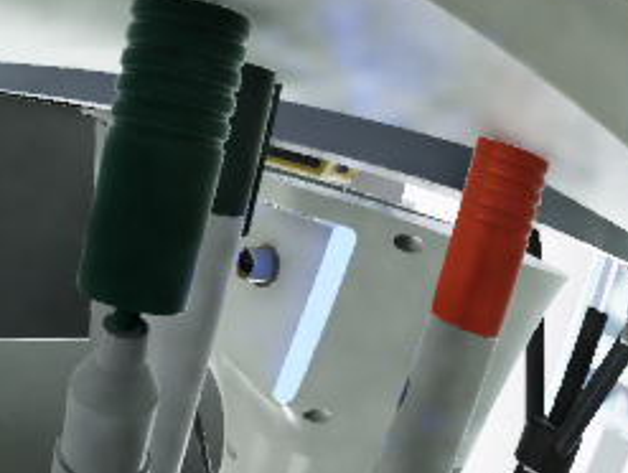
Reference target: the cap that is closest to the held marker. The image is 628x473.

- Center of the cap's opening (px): (130, 297)
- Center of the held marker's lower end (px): (129, 301)
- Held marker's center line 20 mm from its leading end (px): (112, 406)
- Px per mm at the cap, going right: 7.1
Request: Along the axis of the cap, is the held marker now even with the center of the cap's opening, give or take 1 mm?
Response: Yes
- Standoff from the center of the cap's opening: 0.6 mm
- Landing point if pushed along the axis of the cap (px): (130, 297)
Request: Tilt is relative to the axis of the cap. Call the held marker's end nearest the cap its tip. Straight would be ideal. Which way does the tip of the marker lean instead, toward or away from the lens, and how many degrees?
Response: Toward the lens, 20°
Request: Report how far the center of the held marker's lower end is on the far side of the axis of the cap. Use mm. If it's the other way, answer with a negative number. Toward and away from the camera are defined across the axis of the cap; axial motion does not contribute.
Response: 0.2
